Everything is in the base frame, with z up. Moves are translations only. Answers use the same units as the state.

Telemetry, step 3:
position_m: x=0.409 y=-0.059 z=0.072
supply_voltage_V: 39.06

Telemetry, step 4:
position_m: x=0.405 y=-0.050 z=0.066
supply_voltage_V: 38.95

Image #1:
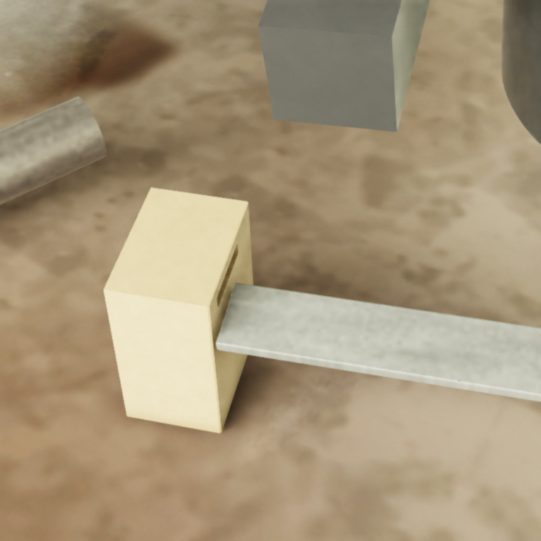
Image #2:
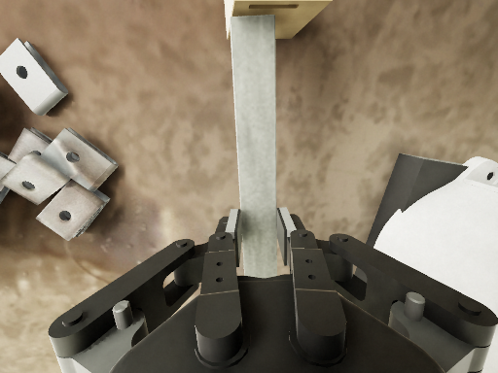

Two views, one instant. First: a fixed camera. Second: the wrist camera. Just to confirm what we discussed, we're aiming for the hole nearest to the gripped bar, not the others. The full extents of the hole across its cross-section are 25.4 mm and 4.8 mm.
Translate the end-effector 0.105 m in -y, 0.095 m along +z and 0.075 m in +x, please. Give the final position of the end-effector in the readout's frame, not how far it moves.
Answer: x=0.480 y=-0.155 z=0.161
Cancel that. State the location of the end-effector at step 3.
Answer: x=0.409 y=-0.059 z=0.072
